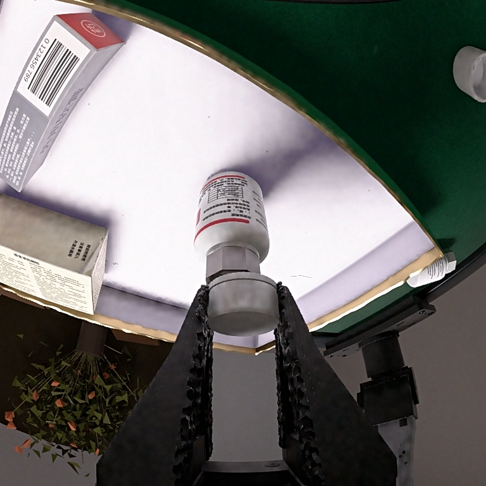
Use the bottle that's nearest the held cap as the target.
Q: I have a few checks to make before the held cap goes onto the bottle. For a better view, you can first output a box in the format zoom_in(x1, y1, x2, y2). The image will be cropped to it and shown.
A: zoom_in(160, 220, 310, 370)
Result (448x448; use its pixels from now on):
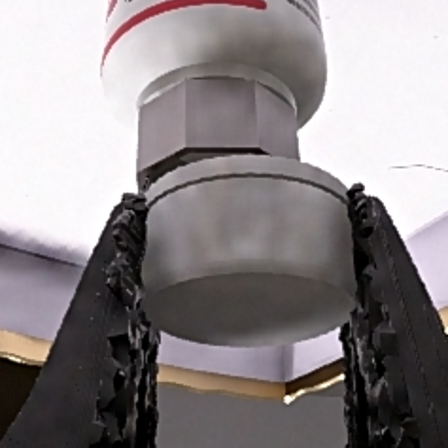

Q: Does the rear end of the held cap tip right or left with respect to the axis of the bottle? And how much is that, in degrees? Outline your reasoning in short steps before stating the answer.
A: Leading end at (247, 212)
10 mm back along its center line: (248, 277)
If it were straight, that would be at (251, 277)
The difference has a component of 2.6 px left
At about 7.59 px/mm, that's 2.6 / 7.59 = 0.3 mm
Its rear end leans asin(0.3 / 10) = 2° that way, so its leading end points right
So: Left, 2°
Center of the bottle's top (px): (217, 191)
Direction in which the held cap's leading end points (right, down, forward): [-0.01, -0.76, 0.65]
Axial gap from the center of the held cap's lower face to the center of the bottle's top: 3.5 mm
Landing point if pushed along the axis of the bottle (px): (246, 190)
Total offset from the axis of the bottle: 4.1 mm
